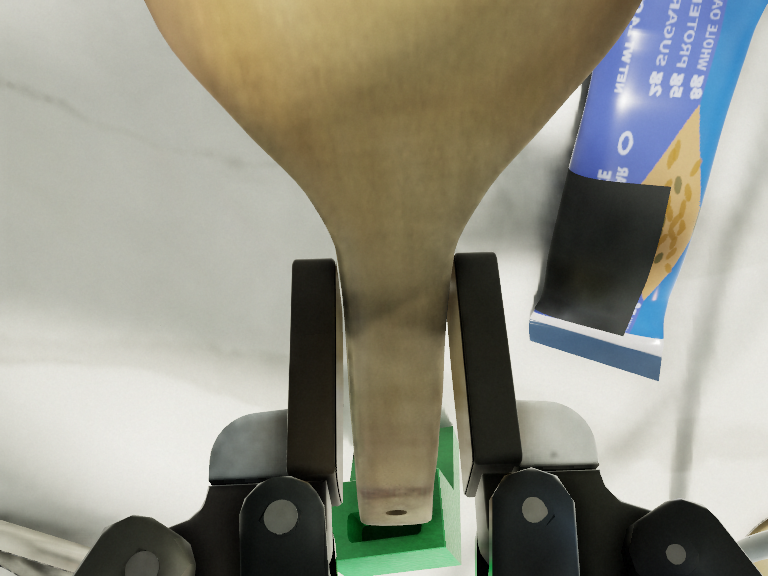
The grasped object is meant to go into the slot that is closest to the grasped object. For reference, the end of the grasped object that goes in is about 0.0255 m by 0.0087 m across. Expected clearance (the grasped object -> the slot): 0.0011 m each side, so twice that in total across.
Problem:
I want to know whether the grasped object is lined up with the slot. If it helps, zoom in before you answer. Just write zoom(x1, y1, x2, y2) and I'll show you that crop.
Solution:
zoom(240, 266, 550, 576)
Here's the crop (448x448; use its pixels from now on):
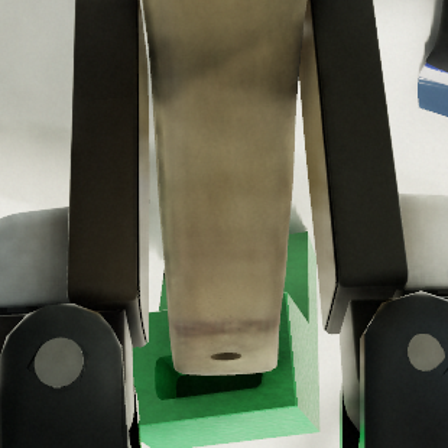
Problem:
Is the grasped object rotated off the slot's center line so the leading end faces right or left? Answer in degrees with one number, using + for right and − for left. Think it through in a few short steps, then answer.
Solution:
Leading end at [226, 358]
50 mm back along its center line: [226, 298]
If it were straight, that would be at [165, 294]
The difference has a component of 59.5 px right
At about 4.57 px/mm, that's 59.5 / 4.57 = 13.0 mm
Its rear end leans asin(13.0 / 50) = 15° that way, so its leading end points left
Answer: -15
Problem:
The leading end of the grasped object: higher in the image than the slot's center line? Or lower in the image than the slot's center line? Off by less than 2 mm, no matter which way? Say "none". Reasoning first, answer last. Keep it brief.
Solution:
Leading end at [226, 358], slot at [207, 371]
Gap along the axis ≈ 1.1 mm
Pushed straight in, it lands at [227, 359]
Its miss has a component of 10.5 px up in the image
Scale that way ≈ 4.04 px/mm
Offset = 10.5 / 4.04 = 2.6 mm
Answer: Higher
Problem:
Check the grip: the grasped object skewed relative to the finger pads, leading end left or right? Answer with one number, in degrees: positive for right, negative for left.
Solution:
0
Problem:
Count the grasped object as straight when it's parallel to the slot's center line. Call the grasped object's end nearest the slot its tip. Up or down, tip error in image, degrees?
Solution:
Up 2°
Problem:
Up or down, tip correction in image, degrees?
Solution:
Down 2°
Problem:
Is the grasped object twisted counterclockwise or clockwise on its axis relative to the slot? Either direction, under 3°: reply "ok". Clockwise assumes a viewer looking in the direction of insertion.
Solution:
ok
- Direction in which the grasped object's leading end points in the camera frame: [0.02, 0.51, 0.86]
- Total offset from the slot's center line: 5.8 mm
